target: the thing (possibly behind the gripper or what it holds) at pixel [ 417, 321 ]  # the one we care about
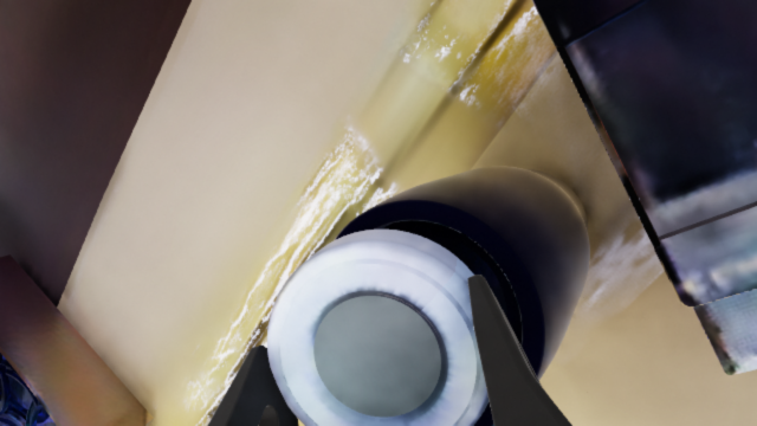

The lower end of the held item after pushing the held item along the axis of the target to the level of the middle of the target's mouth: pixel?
[408, 316]

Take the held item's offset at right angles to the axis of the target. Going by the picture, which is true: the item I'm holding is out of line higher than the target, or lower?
higher

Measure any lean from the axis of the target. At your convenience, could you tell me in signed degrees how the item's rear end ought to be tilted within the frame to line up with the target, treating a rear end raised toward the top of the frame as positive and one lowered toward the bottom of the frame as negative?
+2°

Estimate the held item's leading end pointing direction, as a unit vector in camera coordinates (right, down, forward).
[0.21, -0.19, 0.96]

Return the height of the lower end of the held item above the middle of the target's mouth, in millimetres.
16 mm

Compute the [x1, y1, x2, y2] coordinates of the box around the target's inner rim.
[331, 220, 521, 419]

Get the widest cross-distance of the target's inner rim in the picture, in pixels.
208 px

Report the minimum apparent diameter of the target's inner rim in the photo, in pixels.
178 px

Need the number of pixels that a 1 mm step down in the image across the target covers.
3.2

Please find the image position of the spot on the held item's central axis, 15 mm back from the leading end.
[375, 358]

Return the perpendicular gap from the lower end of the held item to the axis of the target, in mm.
3 mm
